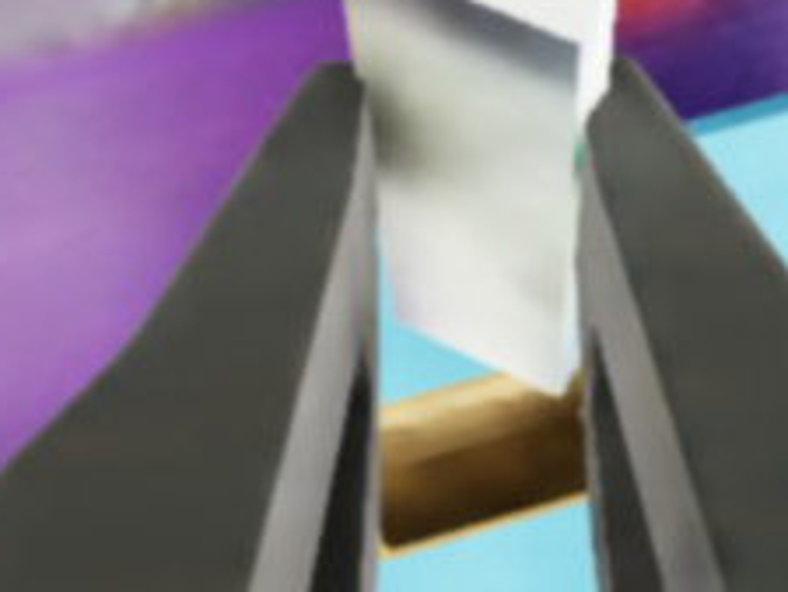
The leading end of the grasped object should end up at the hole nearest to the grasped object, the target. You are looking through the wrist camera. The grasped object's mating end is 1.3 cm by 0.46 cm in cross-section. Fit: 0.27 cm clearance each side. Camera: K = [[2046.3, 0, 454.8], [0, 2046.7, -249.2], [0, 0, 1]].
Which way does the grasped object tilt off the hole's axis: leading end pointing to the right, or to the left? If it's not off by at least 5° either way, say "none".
none
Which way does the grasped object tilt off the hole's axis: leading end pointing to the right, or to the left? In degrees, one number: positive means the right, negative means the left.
-1
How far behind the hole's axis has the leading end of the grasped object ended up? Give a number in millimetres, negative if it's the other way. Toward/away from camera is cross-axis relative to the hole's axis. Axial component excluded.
+3.3
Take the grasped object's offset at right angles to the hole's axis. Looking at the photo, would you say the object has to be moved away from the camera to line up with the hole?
No
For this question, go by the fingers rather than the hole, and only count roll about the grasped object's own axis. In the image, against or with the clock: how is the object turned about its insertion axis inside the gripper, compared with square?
with the clock
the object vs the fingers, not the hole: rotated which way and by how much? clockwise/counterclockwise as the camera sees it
clockwise, 27°
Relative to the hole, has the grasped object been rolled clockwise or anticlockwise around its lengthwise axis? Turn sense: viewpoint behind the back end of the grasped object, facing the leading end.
Clockwise
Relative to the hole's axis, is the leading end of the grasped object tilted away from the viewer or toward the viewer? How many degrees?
1° away
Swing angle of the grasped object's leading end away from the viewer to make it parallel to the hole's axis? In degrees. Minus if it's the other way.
-1
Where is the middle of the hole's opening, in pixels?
(486, 451)
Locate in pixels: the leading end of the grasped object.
(488, 328)
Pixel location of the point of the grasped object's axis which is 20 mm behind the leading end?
(485, 223)
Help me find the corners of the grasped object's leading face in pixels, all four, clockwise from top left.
(418, 260), (587, 337), (560, 398), (389, 318)
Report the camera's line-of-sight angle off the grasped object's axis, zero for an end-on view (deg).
18
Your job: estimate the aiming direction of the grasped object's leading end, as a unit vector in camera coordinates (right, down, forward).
[0.02, 0.56, 0.83]
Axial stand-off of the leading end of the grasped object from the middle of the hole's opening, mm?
17.7 mm
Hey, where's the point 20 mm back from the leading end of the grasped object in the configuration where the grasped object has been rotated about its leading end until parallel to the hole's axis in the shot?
(480, 218)
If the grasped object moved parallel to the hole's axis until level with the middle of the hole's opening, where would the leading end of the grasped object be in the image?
(494, 406)
